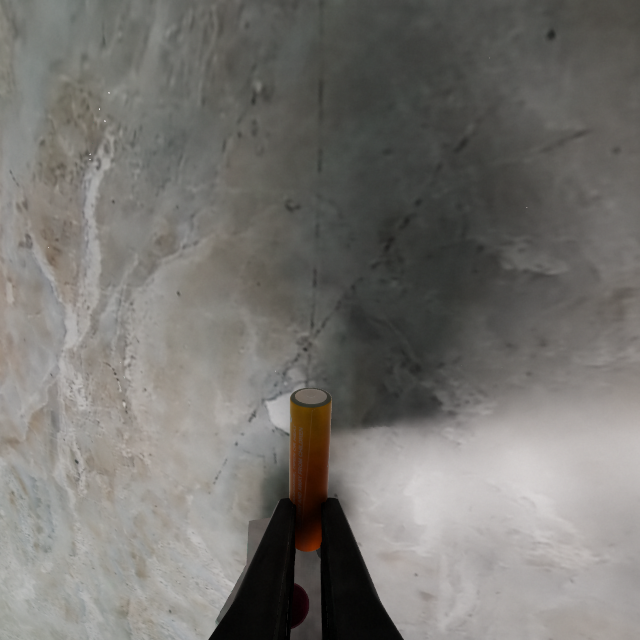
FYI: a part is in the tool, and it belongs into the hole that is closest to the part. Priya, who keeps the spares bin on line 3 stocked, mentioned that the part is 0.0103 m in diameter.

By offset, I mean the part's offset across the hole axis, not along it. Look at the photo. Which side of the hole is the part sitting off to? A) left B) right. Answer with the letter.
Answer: B
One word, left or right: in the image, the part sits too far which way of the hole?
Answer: right
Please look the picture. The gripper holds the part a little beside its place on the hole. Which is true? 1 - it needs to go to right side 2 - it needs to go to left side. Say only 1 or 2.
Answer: 2
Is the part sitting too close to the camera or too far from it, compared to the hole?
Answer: Too far
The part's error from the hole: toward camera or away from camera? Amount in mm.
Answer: Away from camera, 3.3 mm.
